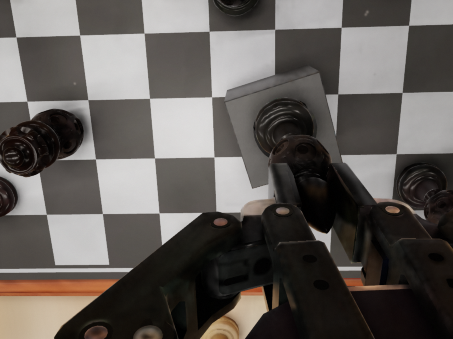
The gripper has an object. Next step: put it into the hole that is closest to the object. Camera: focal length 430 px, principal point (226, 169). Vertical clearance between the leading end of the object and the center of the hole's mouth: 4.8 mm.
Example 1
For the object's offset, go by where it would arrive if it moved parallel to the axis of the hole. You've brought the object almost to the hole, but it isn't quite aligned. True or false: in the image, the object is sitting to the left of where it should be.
True

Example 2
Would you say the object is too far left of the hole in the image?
Yes

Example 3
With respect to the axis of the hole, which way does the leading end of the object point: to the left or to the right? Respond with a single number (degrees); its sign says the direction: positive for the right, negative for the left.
-4

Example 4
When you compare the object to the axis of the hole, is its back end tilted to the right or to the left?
Right

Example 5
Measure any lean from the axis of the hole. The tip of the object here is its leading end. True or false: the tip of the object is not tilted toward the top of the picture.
False

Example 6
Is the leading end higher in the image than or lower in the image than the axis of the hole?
Higher

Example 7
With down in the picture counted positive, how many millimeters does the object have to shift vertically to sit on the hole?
4.8 mm

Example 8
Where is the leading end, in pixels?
(281, 123)

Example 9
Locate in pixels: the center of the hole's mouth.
(285, 130)

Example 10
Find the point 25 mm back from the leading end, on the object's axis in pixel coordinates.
(290, 145)

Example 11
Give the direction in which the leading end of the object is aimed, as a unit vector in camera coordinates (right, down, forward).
[-0.04, -0.50, 0.87]

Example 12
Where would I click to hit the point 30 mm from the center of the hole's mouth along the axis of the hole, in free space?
(291, 144)

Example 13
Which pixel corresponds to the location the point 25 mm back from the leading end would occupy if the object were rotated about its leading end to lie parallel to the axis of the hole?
(286, 134)

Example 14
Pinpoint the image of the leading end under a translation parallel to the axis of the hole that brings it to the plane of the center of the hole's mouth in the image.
(280, 121)

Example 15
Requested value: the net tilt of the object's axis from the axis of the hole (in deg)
13
